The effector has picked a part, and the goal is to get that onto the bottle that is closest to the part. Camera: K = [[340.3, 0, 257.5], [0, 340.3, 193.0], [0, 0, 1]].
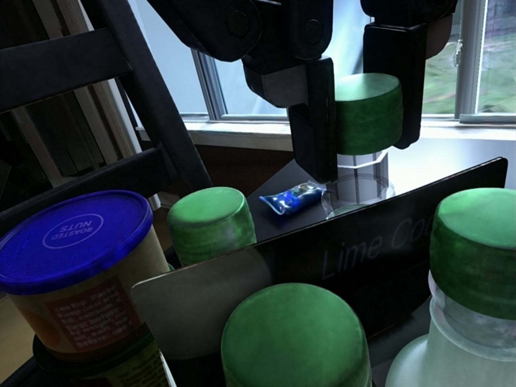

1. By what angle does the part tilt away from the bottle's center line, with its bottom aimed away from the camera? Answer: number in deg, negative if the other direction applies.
6
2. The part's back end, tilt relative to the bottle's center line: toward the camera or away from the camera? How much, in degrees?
Toward, 6°
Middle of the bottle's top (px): (354, 154)
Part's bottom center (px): (359, 137)
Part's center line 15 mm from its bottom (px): (357, 93)
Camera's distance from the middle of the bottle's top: 12.1 cm
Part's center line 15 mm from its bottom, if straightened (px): (357, 92)
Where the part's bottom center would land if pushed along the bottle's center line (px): (360, 153)
